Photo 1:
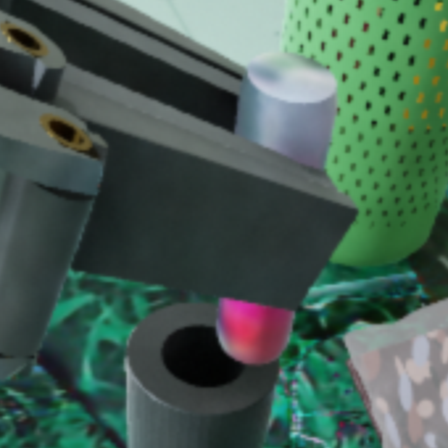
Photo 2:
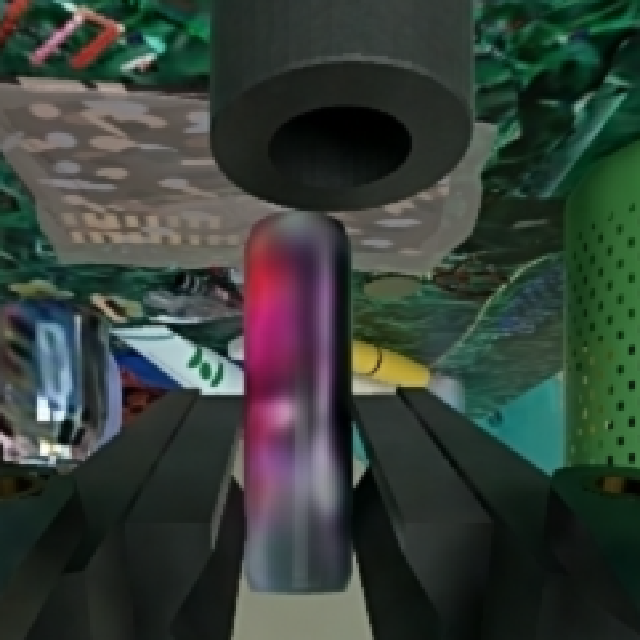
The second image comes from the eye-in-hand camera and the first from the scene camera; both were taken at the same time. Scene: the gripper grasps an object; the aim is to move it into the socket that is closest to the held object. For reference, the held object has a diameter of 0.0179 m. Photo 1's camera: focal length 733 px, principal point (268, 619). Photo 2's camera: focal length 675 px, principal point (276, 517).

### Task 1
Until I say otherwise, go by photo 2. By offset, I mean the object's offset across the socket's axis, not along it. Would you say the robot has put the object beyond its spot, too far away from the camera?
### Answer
Yes
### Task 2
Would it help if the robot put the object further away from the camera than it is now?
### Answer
No
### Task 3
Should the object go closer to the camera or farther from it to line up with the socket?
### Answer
Closer
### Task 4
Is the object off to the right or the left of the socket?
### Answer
It's off to the left.
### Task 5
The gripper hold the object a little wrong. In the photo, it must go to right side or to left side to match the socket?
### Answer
Right side
